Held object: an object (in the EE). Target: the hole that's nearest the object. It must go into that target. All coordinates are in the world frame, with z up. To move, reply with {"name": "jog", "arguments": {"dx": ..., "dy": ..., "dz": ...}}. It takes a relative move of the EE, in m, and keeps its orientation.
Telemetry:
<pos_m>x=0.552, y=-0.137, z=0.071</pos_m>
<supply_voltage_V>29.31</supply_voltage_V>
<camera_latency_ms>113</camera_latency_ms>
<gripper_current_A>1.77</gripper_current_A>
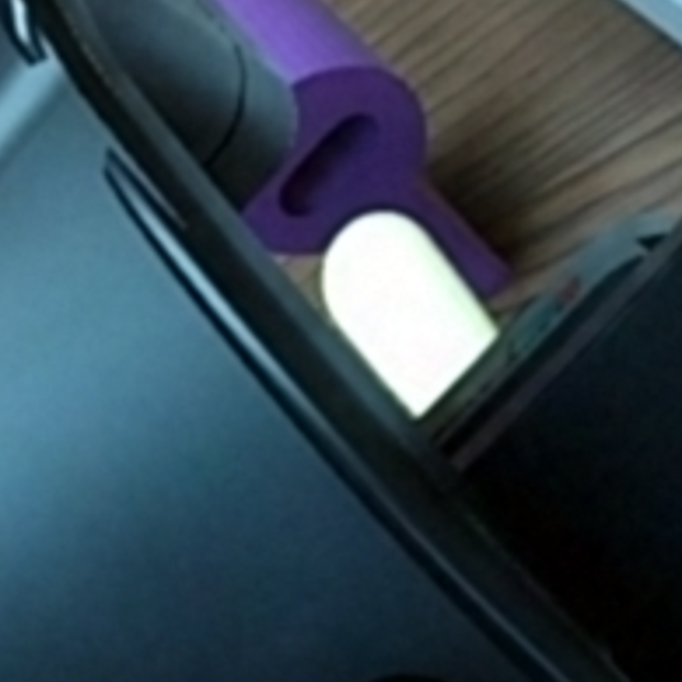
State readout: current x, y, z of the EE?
x=0.552, y=-0.137, z=0.071
